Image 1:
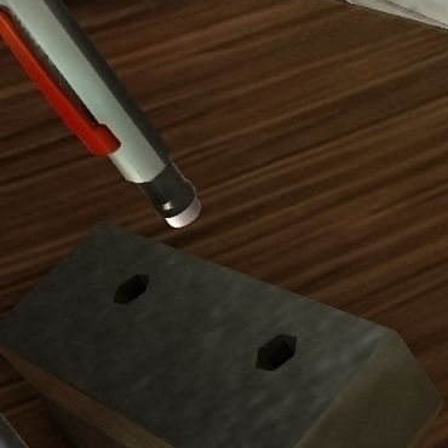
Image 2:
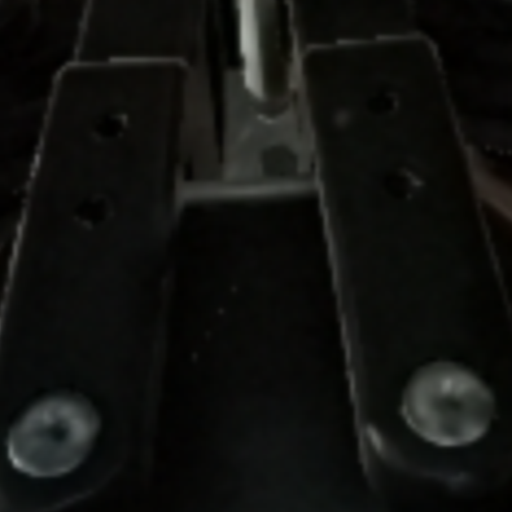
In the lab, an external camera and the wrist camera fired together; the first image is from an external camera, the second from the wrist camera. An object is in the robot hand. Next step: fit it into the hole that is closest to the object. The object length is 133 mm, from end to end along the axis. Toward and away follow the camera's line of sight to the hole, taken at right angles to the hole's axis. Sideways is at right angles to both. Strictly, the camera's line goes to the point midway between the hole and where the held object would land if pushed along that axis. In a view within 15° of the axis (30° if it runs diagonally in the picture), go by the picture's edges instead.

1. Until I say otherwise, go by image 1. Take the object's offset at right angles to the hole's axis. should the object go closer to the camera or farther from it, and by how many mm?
farther from the camera, 2.0 mm

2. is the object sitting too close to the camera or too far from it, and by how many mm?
too close to the camera, 2.0 mm

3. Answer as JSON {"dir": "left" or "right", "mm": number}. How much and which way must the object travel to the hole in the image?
{"dir": "left", "mm": 2.2}

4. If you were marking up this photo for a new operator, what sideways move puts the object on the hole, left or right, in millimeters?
Left, 2.2 mm
